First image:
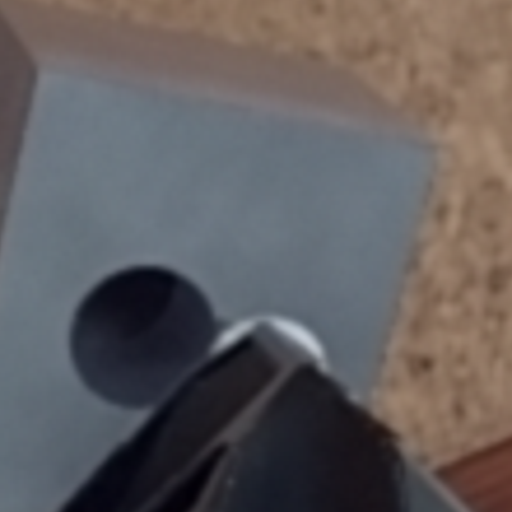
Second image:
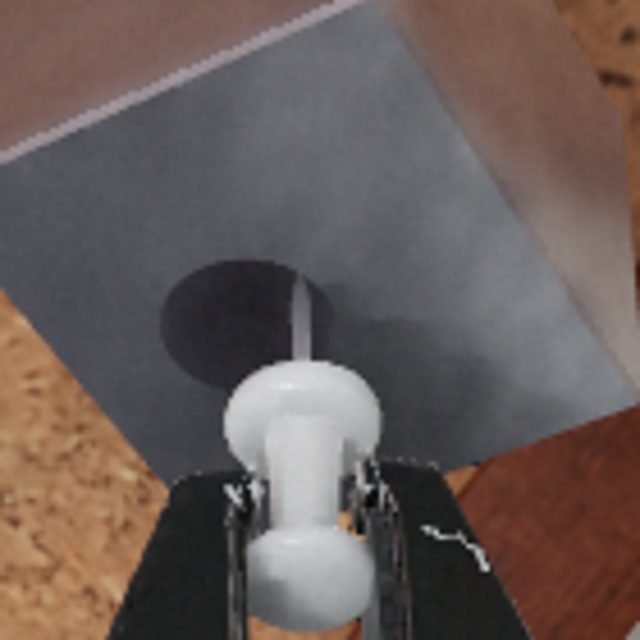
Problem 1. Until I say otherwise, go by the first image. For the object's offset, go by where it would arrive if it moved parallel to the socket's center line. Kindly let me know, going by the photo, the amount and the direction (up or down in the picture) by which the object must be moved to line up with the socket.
Down, 1 mm
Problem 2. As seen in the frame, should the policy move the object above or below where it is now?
Below
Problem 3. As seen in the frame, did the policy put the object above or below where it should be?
Above
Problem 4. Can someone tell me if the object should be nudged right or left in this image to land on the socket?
It should be nudged left.
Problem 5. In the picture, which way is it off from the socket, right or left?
right
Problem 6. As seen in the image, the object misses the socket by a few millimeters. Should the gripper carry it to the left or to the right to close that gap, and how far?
To the left, 5 mm
